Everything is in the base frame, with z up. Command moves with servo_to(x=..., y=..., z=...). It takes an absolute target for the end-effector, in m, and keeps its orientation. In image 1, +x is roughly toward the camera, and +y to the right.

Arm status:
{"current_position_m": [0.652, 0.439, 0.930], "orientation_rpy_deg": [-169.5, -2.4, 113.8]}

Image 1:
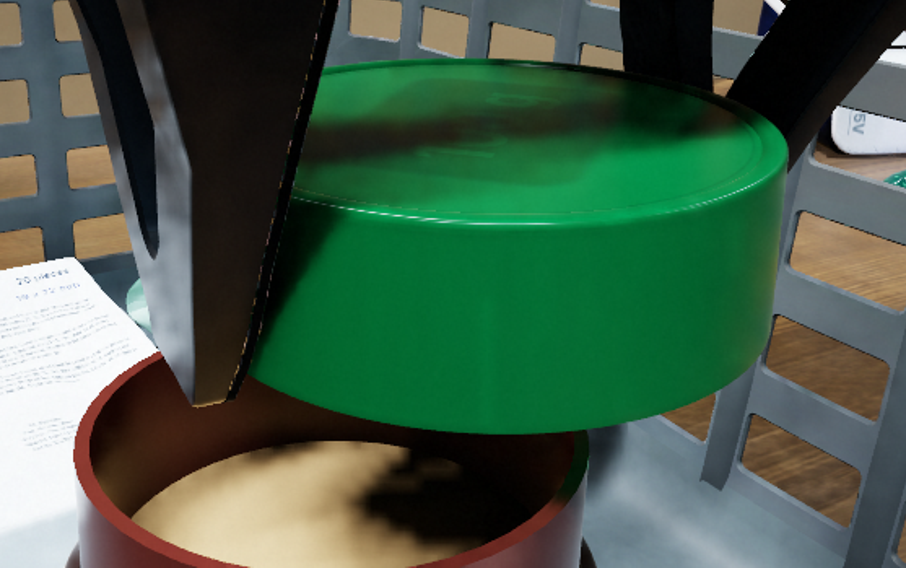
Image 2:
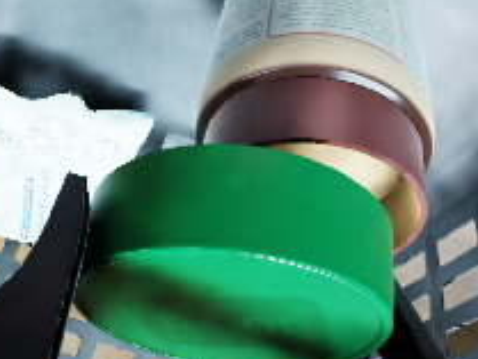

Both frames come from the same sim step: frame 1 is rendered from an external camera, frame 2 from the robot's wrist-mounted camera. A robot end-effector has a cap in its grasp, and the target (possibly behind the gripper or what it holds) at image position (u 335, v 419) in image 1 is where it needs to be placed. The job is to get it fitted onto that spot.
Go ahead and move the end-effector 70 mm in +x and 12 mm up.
servo_to(x=0.722, y=0.439, z=0.942)

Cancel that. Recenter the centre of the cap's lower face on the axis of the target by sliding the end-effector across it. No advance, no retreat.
servo_to(x=0.658, y=0.422, z=0.930)

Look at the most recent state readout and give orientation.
[-169.5, -2.4, 113.8]
